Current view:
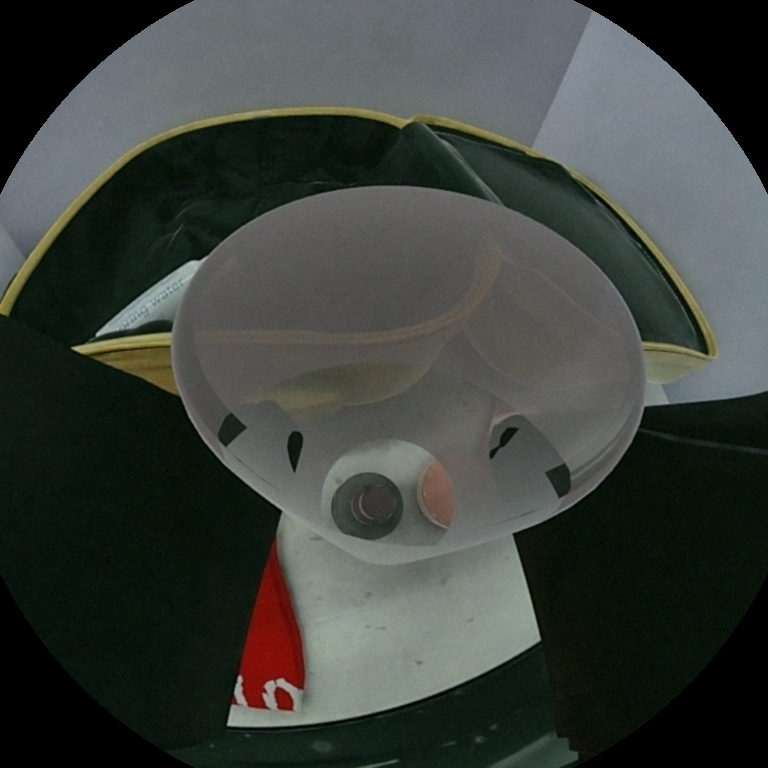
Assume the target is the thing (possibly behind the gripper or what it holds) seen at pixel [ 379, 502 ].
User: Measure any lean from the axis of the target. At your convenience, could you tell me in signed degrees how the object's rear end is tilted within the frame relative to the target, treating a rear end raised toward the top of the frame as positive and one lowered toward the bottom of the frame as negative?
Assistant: +10°

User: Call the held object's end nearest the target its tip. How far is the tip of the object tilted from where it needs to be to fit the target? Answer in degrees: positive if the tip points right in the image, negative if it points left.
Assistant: +7°

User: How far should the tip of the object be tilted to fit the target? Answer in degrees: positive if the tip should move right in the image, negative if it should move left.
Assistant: -7°
